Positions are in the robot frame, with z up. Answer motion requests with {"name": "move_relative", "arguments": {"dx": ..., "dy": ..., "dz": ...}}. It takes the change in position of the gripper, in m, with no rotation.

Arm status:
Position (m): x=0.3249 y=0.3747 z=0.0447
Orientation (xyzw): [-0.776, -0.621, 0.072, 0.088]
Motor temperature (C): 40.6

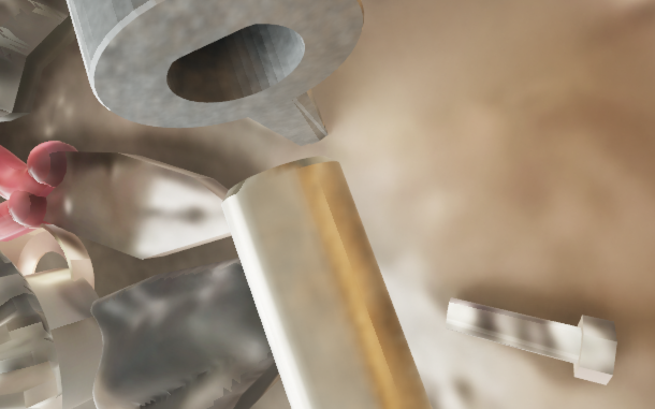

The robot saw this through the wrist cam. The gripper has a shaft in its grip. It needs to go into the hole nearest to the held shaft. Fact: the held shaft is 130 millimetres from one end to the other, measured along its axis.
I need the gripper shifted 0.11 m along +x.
{"name": "move_relative", "arguments": {"dx": 0.1100, "dy": 0.0000, "dz": 0.0000}}
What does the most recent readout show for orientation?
[-0.776, -0.621, 0.072, 0.088]
